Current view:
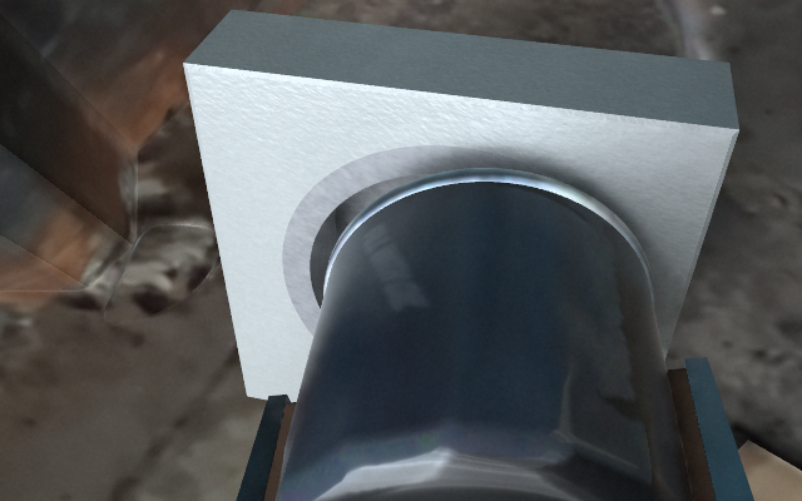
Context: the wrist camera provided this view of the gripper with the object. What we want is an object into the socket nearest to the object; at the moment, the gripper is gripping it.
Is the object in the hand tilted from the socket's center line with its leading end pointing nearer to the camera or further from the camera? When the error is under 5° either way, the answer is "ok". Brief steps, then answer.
Leading end at (485, 297)
30 mm back along its center line: (482, 407)
If it were straight, that would be at (461, 407)
The difference has a component of 4.5 px nearer to the camera
At about 3.41 px/mm, that's 4.5 / 3.41 = 1.3 mm
Its rear end leans asin(1.3 / 30) = 2° that way, so its leading end points further from the camera
Answer: ok
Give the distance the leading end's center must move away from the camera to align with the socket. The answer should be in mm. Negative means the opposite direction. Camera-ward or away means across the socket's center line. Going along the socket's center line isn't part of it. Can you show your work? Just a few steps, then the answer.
Leading end at (485, 297), socket at (454, 298)
Gap along the axis ≈ 7.3 mm
Pushed straight in, it lands at (490, 274)
Its miss has a component of 32.2 px nearer to the camera
Scale that way ≈ 3.25 px/mm
Offset = 32.2 / 3.25 = 9.9 mm
Answer: 9.9
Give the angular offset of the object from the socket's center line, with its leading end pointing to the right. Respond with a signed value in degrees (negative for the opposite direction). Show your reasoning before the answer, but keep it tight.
Leading end at (485, 297)
30 mm back along its center line: (482, 407)
If it were straight, that would be at (461, 407)
The difference has a component of 20.3 px to the right
At about 5.49 px/mm, that's 20.3 / 5.49 = 3.7 mm
Its rear end leans asin(3.7 / 30) = 7° that way, so its leading end points to the left
Answer: -7
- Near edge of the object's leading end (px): (518, 166)
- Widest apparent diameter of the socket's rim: 305 px
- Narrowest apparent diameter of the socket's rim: 216 px
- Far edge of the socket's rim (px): (433, 391)
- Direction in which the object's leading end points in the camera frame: [0.10, -0.63, 0.77]
